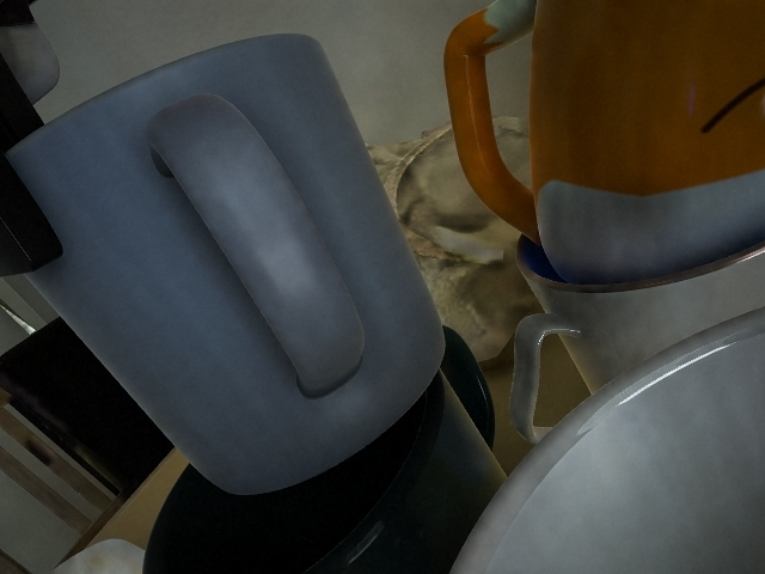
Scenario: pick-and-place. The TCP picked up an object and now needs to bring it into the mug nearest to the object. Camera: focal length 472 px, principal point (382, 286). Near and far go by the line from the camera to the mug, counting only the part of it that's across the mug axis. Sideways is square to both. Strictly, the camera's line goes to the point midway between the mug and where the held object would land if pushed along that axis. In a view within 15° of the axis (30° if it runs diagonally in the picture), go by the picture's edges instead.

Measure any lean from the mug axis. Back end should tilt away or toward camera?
toward
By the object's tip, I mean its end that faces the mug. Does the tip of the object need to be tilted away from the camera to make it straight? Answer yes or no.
yes
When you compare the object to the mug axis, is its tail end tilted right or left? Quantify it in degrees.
5° right
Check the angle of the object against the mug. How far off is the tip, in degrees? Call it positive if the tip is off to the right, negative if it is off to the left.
-5°
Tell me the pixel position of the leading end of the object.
(329, 393)
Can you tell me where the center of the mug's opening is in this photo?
(288, 445)
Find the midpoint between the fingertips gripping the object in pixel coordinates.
(48, 256)
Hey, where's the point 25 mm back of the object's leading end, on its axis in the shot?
(286, 323)
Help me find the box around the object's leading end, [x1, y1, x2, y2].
[212, 320, 447, 497]
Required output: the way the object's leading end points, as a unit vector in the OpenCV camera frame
[0.46, 0.85, 0.26]
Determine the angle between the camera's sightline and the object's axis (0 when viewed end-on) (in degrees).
68
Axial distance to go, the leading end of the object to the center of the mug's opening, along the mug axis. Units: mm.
4 mm
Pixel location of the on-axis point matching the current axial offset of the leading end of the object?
(280, 434)
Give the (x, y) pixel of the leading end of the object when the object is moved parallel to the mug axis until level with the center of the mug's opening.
(337, 403)
